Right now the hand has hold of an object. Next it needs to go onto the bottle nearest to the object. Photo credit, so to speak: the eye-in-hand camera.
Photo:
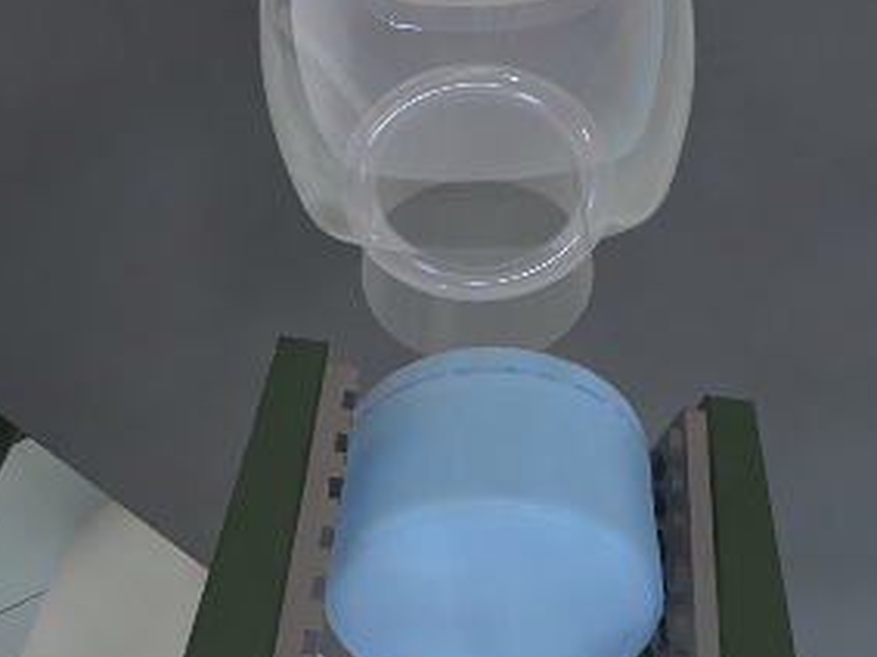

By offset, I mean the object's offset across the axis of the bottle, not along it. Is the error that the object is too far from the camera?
Yes
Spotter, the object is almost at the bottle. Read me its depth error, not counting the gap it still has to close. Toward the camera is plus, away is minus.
-13 mm
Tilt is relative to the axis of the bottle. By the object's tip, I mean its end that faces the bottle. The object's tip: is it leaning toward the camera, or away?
toward
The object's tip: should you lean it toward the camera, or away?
away
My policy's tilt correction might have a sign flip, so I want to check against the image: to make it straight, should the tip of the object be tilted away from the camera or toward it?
The tip should be tilted away from the camera.
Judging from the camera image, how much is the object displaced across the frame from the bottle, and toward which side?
2 mm toward the right
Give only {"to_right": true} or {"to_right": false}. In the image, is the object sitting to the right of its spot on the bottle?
{"to_right": true}
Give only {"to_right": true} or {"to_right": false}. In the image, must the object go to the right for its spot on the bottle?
{"to_right": false}
